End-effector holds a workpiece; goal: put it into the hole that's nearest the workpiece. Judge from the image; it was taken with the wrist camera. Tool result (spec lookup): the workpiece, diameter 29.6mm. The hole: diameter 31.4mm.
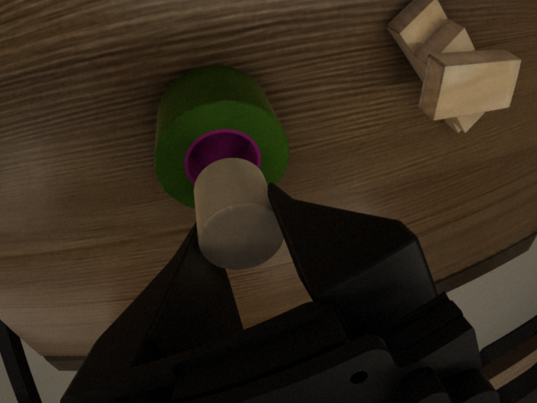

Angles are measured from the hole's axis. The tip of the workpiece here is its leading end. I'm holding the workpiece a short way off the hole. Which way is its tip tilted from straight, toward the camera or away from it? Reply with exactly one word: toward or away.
away
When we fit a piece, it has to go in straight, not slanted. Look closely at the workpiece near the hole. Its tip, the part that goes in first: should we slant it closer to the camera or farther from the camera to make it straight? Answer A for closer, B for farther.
A
